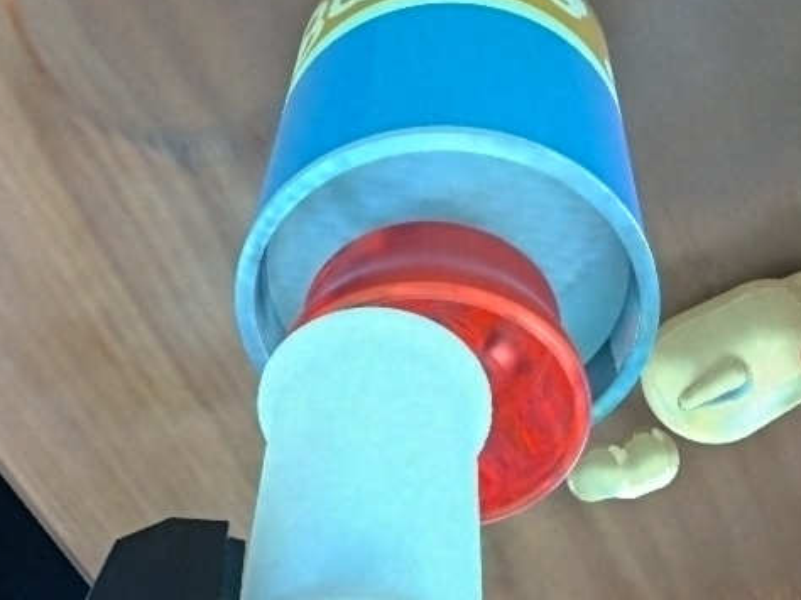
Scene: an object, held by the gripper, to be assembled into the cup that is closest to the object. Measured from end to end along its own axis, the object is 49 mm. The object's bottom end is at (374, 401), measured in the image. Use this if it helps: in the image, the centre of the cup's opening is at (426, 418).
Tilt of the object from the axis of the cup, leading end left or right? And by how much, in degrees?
1 degree left
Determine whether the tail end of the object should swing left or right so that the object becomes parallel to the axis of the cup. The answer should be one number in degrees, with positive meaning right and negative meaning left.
-1
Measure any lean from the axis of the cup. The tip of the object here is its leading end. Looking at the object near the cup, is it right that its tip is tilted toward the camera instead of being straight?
No
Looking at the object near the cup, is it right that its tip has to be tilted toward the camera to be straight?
Yes
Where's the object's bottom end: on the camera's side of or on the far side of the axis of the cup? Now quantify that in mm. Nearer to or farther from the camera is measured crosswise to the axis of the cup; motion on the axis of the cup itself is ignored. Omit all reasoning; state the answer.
18.0 mm to the camera's side
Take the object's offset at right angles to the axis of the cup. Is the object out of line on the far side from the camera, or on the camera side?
On the camera side, 18.0 mm.
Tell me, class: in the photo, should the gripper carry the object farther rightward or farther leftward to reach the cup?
It should carry it farther rightward.
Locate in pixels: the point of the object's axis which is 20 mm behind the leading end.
(367, 512)
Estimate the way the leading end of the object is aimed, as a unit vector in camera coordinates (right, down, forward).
[0.05, -0.48, 0.88]
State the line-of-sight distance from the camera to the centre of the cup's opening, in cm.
18.5 cm
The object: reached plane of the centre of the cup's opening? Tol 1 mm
no
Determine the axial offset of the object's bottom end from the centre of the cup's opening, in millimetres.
17.1
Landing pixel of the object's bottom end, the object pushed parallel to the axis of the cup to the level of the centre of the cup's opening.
(383, 317)
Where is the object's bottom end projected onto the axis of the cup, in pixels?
(422, 506)
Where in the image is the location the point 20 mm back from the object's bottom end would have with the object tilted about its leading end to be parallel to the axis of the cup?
(363, 522)
